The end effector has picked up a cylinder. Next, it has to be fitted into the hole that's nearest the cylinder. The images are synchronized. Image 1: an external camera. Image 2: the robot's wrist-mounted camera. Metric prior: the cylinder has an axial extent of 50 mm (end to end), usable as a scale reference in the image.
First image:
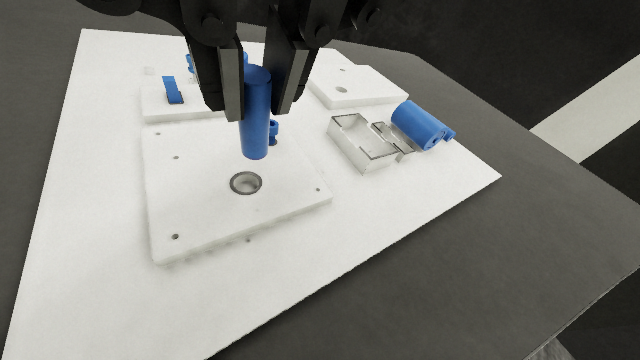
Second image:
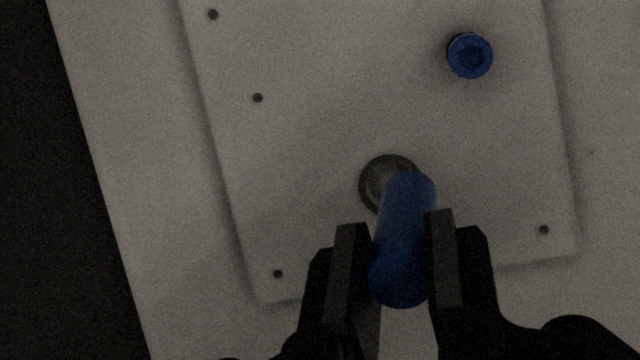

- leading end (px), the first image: (254, 150)
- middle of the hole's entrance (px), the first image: (246, 182)
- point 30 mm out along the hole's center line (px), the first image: (243, 150)
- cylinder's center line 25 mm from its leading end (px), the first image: (254, 119)
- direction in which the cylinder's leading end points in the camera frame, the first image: [-0.26, 0.53, 0.81]
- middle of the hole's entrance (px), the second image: (391, 186)
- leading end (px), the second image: (409, 194)
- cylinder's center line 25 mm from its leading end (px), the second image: (406, 231)
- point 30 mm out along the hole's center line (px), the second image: (386, 212)
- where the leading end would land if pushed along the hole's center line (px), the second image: (411, 174)
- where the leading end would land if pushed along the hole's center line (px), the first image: (255, 177)
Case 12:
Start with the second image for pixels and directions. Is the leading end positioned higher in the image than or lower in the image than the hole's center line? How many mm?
higher, 4.5 mm
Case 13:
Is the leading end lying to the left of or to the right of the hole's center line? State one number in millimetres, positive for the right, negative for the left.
6.5
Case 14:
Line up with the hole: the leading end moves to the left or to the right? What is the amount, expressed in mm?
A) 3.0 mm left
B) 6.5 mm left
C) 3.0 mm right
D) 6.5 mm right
B
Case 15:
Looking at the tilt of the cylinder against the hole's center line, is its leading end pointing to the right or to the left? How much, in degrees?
0°
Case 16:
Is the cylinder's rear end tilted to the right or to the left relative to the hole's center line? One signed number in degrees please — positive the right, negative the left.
0
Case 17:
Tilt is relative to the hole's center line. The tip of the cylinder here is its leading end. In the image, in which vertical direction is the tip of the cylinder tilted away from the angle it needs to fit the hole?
Up
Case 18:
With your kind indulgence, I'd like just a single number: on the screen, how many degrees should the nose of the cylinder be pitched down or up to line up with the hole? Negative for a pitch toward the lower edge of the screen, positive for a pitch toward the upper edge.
-8°
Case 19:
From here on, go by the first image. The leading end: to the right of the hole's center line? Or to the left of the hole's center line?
right
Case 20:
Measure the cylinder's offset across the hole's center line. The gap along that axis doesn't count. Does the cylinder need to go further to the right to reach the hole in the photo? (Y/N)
N
